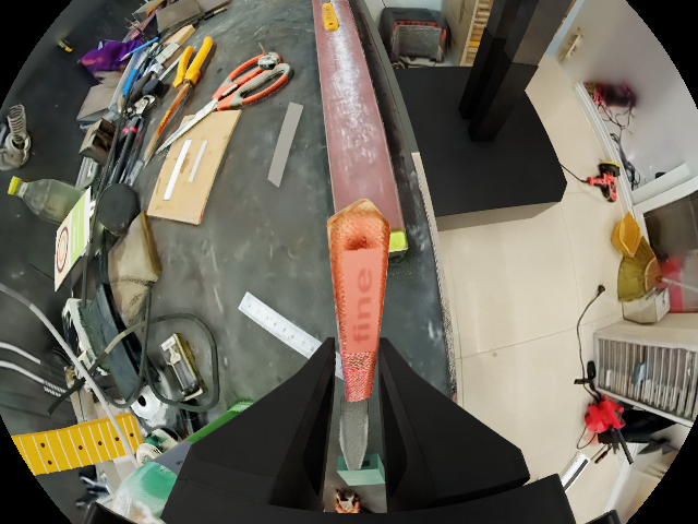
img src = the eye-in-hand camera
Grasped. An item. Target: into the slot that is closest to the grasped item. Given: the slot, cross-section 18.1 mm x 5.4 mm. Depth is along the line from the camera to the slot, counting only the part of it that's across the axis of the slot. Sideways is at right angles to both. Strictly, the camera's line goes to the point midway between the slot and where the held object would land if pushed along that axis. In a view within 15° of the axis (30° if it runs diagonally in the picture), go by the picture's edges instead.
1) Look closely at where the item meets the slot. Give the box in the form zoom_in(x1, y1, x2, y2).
zoom_in(300, 400, 410, 510)
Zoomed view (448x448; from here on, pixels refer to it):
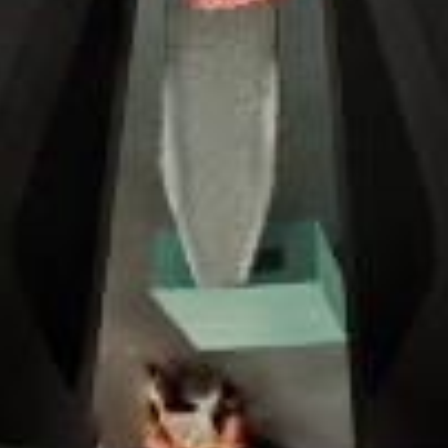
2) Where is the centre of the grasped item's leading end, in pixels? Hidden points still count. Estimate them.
(221, 283)
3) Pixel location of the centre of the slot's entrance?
(237, 262)
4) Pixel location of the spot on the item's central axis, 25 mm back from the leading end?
(222, 230)
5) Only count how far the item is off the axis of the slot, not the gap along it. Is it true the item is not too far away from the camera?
Yes
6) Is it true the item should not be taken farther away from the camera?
No
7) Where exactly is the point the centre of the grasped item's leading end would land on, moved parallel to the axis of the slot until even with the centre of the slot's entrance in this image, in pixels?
(226, 291)
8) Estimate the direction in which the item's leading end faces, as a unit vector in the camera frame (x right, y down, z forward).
[0.01, 0.93, 0.38]
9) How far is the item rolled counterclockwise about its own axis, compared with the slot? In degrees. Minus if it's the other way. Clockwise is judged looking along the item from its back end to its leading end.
11.8
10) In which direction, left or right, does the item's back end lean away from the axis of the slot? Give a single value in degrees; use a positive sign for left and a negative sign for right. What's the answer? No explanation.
-12.0
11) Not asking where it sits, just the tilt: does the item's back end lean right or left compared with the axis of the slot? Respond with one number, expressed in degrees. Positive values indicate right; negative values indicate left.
12.0
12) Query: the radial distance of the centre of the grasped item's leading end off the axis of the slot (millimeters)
6.7
